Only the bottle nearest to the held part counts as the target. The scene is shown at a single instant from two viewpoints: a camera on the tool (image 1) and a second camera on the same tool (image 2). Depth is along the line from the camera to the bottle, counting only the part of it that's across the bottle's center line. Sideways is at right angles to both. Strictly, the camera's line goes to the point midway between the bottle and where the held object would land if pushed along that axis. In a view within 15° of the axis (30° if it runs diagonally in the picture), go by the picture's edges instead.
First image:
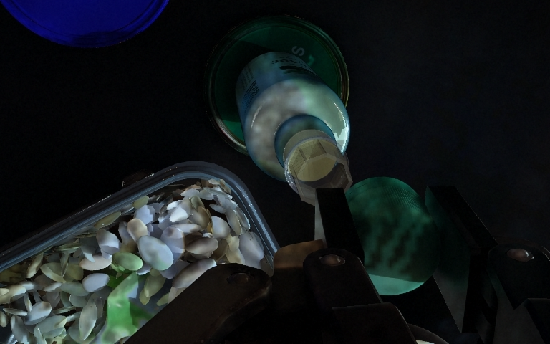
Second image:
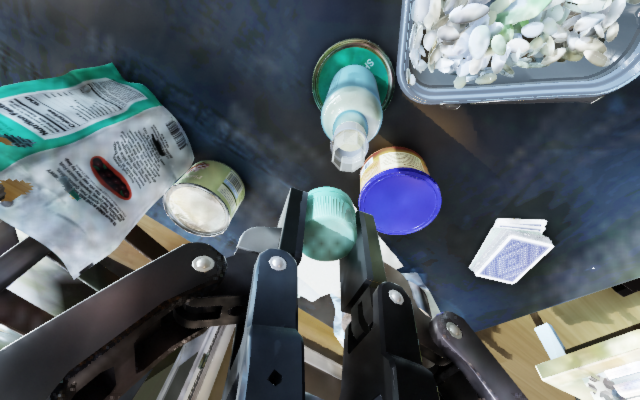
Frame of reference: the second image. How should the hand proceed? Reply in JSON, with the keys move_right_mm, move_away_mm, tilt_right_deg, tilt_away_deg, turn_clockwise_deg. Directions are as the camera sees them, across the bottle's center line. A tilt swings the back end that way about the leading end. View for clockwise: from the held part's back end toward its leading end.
{"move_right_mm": 8.2, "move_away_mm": -3.3, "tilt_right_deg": -5, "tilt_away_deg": 1, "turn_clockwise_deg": 0}
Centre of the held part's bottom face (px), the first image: (378, 217)
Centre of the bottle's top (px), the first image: (323, 181)
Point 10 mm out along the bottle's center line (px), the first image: (329, 191)
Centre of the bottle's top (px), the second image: (348, 157)
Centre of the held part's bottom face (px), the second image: (326, 209)
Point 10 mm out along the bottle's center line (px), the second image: (347, 165)
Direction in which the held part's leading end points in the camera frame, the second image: [0.03, -0.58, 0.81]
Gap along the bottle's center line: 47.4 mm
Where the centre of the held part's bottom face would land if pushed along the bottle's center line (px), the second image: (334, 160)
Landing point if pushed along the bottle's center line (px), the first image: (343, 165)
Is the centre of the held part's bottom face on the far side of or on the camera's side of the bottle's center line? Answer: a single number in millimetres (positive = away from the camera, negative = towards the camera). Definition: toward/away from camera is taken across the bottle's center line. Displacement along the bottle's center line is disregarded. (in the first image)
-1.6
